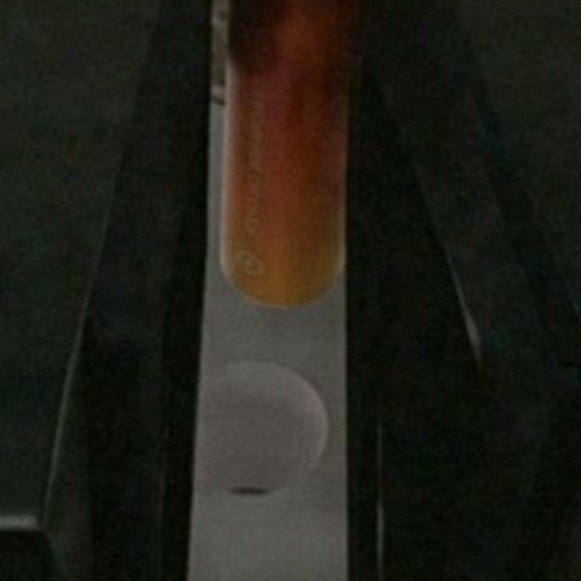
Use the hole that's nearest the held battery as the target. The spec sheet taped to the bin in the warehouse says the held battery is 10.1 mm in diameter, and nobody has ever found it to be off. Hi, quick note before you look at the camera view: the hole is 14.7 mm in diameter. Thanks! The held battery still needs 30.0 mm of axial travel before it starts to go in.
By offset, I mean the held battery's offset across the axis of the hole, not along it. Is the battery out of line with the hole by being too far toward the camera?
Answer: Yes

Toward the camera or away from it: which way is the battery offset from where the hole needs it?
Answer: Toward

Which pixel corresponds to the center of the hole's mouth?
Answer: x=251, y=426

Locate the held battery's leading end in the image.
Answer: x=281, y=268

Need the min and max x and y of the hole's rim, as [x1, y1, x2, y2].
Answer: [175, 361, 327, 495]

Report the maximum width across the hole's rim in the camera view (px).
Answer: 151 px

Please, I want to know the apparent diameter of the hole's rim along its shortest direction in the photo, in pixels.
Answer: 133 px

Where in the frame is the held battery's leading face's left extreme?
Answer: x=221, y=265

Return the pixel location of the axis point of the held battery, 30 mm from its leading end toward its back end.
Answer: x=301, y=16

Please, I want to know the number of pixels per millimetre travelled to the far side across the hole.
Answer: 9.1

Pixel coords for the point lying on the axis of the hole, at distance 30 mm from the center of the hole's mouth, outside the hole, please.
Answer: x=260, y=243

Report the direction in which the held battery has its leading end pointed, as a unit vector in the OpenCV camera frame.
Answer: [-0.10, 0.68, 0.73]

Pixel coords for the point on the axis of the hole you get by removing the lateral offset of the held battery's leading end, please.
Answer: x=260, y=243

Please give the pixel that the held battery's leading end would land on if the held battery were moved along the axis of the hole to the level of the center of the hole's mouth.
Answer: x=270, y=449
